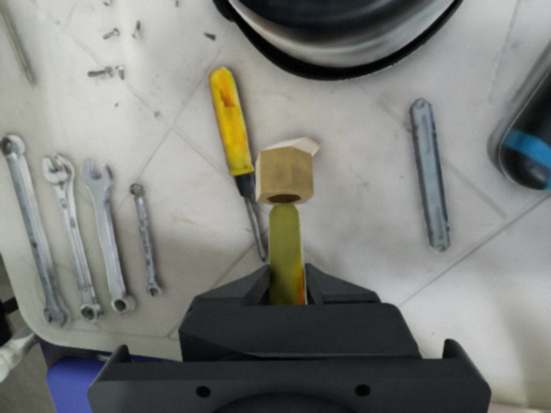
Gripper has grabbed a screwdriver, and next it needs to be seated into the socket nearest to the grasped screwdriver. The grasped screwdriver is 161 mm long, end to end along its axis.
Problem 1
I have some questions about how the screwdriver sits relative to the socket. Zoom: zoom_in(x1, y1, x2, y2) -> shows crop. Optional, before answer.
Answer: zoom_in(190, 160, 360, 330)
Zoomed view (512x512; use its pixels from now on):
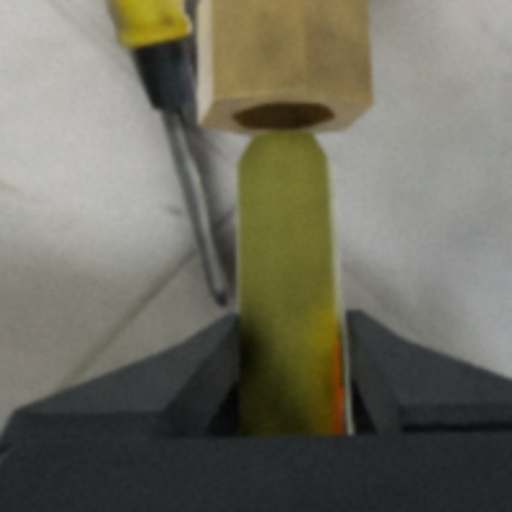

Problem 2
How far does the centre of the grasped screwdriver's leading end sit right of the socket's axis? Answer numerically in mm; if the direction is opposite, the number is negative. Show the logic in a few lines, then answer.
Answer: Leading end at (283, 137), socket at (283, 116)
Gap along the axis ≈ 5.1 mm
Pushed straight in, it lands at (283, 113)
Its miss has a component of 0.2 px left
Scale that way ≈ 4.9 px/mm
Offset = 0.2 / 4.9 = 0.0 mm
=> 0.0

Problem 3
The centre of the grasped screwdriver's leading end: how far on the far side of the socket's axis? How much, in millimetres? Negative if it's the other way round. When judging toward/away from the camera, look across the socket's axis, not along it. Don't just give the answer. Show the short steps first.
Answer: Leading end at (283, 137), socket at (283, 116)
Gap along the axis ≈ 5.1 mm
Pushed straight in, it lands at (283, 113)
Its miss has a component of 3.5 px closer to the camera
Scale that way ≈ 1.37 px/mm
Offset = 3.5 / 1.37 = 2.6 mm
=> -2.6
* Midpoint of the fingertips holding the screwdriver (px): (294, 341)
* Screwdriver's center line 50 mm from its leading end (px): (290, 391)
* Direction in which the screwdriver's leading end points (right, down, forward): [-0.02, -0.94, 0.33]
